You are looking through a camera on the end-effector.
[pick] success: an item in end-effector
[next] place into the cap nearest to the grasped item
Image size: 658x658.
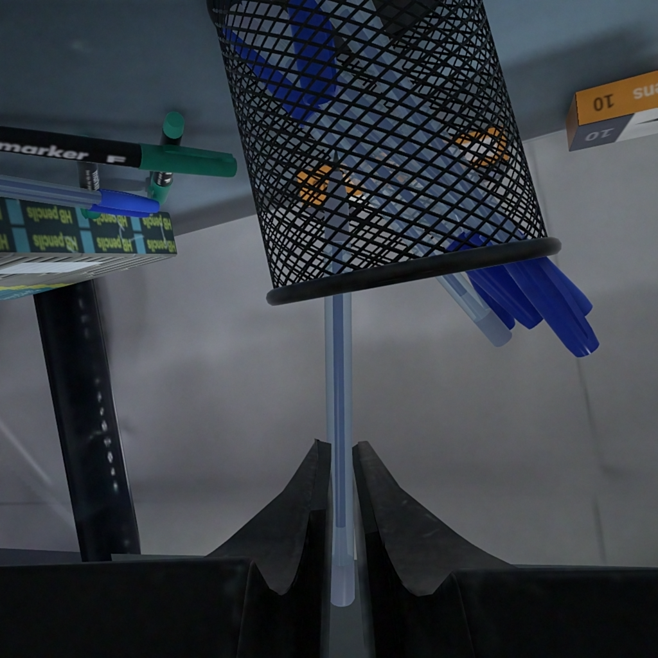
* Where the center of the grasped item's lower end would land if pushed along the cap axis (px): (325, 91)
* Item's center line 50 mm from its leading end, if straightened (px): (368, 330)
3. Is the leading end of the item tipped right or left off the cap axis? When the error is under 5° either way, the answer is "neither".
Right
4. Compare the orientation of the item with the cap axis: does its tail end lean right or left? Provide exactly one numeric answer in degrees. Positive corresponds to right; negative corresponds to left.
-10
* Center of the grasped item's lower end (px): (335, 150)
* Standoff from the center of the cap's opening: 16 mm
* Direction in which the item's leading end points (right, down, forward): [-0.01, -1.00, -0.06]
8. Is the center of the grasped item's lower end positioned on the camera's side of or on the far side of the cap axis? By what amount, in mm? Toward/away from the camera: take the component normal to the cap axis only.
Camera's side, 5 mm
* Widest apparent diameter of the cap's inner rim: 27 px
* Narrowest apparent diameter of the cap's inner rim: 10 px
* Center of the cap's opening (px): (320, 99)
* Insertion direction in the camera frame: [-0.18, -0.98, -0.06]
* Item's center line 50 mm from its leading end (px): (338, 333)
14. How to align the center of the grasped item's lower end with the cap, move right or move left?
Left
